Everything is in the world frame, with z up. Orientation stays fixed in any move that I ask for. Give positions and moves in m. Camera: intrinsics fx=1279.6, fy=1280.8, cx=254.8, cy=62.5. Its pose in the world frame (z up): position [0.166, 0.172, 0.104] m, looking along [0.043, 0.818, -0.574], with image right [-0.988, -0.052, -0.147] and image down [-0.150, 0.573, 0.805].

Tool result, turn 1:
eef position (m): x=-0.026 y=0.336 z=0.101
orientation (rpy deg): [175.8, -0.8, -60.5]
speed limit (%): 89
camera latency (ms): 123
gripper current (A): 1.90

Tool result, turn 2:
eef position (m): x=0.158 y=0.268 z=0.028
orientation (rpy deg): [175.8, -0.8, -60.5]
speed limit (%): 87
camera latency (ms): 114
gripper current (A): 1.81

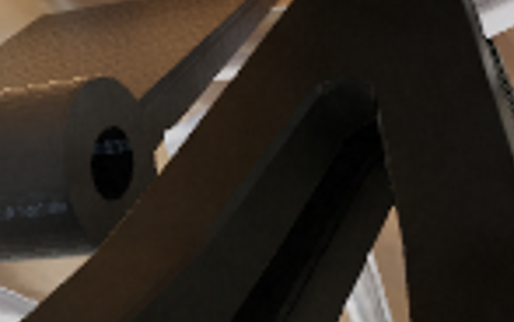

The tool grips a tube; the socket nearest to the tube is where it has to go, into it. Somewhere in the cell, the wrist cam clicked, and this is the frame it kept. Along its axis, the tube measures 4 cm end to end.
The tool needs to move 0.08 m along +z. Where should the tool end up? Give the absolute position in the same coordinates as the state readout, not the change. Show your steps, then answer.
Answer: Now at x=0.158 y=0.268 z=0.028
Move by x=0.000 y=0.000 z=0.080
x: 0.158 + 0.000 = 0.158
y: 0.268 + 0.000 = 0.268
z: 0.028 + 0.080 = 0.108
Answer: x=0.158 y=0.268 z=0.108
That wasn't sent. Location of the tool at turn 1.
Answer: x=-0.026 y=0.336 z=0.101
